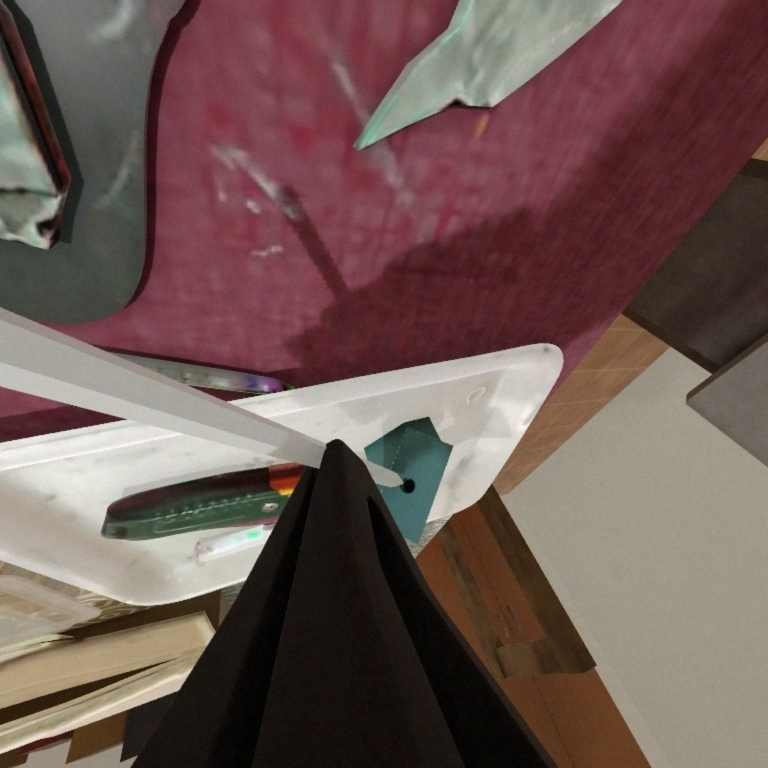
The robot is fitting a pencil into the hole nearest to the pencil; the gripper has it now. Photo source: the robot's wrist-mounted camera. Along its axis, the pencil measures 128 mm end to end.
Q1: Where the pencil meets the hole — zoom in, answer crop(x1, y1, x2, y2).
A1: crop(330, 450, 430, 550)
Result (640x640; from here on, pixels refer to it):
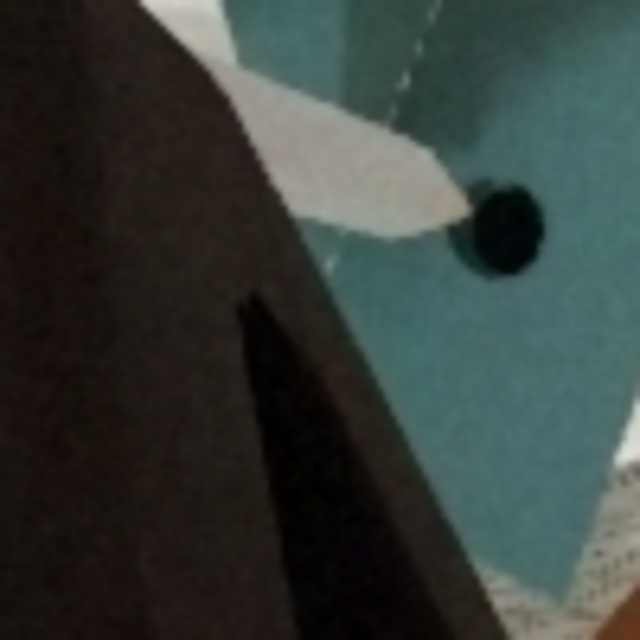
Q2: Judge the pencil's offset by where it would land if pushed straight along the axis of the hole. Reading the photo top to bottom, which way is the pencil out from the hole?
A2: Toward the top
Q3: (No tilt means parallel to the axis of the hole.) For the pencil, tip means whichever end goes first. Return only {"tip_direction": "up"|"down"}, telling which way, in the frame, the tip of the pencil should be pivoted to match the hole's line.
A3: {"tip_direction": "up"}
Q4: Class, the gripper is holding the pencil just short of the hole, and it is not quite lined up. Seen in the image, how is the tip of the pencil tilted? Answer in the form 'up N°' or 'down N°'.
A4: down 4°
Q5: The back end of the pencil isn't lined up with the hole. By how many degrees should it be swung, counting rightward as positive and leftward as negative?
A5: +11°
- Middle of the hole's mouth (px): [495, 227]
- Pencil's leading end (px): [461, 208]
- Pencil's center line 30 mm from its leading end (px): [311, 158]
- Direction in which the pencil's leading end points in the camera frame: [0.33, 0.38, 0.86]
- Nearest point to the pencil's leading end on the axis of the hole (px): [491, 226]
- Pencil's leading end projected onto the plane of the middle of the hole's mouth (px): [466, 210]
